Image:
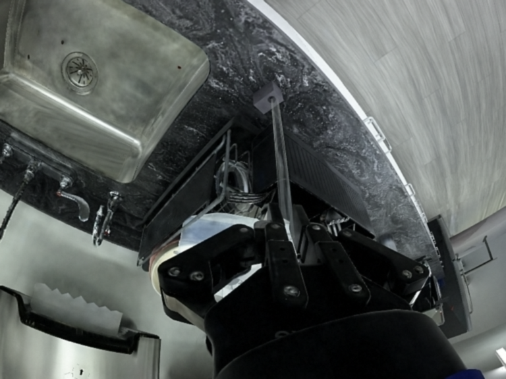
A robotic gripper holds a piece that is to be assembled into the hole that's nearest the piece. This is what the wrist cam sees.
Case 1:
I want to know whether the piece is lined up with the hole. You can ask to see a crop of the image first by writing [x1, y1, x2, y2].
[210, 60, 310, 160]
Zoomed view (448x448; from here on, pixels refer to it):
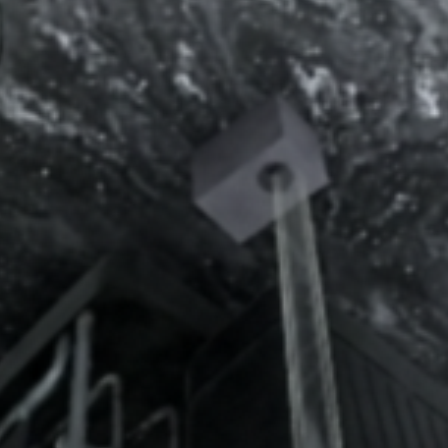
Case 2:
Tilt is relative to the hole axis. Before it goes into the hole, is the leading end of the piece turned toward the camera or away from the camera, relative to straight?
away
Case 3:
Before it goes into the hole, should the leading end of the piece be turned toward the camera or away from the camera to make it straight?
toward
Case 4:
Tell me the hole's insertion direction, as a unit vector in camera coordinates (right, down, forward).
[-0.01, -0.80, 0.60]
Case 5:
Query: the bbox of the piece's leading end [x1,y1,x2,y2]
[272, 165, 304, 194]
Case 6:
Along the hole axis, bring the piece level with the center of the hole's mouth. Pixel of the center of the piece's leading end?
(287, 175)
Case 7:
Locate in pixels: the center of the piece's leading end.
(288, 179)
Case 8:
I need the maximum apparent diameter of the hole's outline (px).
37 px
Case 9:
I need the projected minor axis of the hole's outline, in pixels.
31 px
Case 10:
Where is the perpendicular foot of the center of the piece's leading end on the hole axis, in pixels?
(275, 182)
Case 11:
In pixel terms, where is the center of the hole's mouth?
(275, 178)
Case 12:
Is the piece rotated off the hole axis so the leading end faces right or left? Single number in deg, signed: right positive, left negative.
1
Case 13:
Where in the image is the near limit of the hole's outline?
(272, 162)
